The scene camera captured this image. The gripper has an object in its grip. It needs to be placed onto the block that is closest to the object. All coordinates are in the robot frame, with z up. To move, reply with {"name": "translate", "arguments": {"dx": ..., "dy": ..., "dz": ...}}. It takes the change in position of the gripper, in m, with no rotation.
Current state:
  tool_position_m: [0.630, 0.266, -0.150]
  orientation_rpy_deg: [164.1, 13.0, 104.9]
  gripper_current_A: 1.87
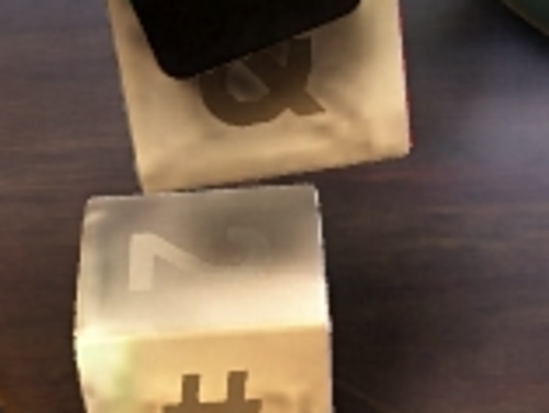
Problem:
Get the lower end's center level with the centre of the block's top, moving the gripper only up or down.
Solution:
{"name": "translate", "arguments": {"dx": 0.000, "dy": 0.000, "dz": -0.013}}

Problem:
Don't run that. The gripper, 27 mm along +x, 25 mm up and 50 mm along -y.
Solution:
{"name": "translate", "arguments": {"dx": 0.027, "dy": -0.050, "dz": 0.025}}

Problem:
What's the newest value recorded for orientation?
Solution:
[164.1, 13.0, 104.9]
